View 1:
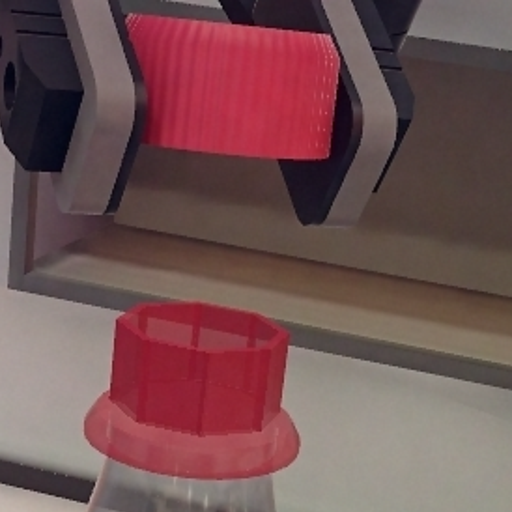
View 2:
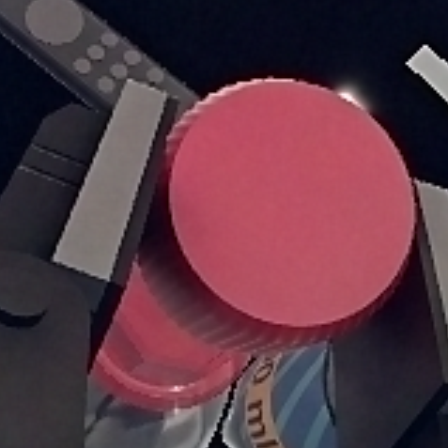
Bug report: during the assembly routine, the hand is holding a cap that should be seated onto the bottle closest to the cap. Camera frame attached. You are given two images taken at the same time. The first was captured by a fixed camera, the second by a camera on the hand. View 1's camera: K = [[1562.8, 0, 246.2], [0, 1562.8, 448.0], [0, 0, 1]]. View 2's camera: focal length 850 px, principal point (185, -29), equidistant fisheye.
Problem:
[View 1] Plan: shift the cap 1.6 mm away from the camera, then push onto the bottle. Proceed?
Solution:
No. Swing the cap's tail end 6 degrees towards the camera, pivoting on its leading end. Then make that move, and push it straight on.
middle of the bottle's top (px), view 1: (203, 325)
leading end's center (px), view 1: (218, 145)
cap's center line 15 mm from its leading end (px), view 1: (229, 32)
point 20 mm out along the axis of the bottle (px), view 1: (217, 188)
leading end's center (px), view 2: (256, 233)
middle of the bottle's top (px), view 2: (190, 292)
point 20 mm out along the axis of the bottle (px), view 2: (230, 255)
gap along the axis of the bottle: 26.3 mm
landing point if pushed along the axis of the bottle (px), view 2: (199, 287)
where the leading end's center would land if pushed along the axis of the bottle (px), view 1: (199, 328)

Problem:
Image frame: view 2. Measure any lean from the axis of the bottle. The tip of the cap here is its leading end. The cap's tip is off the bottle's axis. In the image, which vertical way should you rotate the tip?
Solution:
Down

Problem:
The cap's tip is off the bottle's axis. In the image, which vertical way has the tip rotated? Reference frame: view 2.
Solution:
Up
